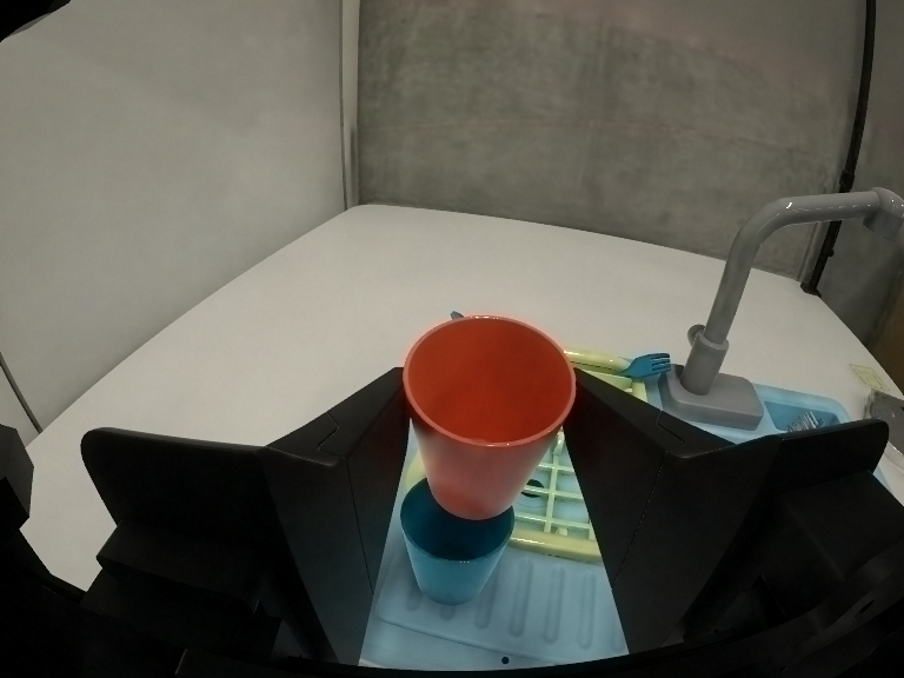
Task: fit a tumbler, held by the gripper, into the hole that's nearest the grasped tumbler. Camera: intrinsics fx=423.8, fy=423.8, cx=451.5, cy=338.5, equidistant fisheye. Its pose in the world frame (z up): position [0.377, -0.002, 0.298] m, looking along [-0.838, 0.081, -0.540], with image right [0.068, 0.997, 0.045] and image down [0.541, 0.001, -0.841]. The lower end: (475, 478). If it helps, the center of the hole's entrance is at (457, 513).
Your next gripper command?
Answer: Swing the tumbler's tail end 11° away from the camera, pivoting on its lower end. Move the tumbler 4.5 mm left and 3.2 mm towards the camera. Then slide it straight in.
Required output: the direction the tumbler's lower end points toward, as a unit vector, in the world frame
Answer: [-0.19, 0.03, -0.98]
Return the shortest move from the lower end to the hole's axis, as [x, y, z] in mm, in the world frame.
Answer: [2.4, -5.0, 0.0]
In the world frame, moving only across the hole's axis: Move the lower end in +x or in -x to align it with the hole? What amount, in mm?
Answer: +x, 2.4 mm
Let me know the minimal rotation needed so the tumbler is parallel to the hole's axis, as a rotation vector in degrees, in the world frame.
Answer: [-2, -11, 0]
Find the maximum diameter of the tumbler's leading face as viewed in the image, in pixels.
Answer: 93 px
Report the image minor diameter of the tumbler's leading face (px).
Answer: 81 px
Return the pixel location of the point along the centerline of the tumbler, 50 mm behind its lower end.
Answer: (489, 380)
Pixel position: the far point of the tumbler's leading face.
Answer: (479, 439)
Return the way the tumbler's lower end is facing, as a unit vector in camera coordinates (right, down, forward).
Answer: [-0.03, 0.72, 0.69]
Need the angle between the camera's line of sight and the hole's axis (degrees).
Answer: 34°
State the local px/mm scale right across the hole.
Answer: 2.8
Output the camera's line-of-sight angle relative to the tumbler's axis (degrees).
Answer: 28°
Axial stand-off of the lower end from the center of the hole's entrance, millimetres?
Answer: 17.6 mm
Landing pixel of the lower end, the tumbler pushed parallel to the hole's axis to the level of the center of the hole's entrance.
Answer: (471, 507)
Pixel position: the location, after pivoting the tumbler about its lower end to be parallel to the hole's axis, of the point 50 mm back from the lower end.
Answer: (490, 354)
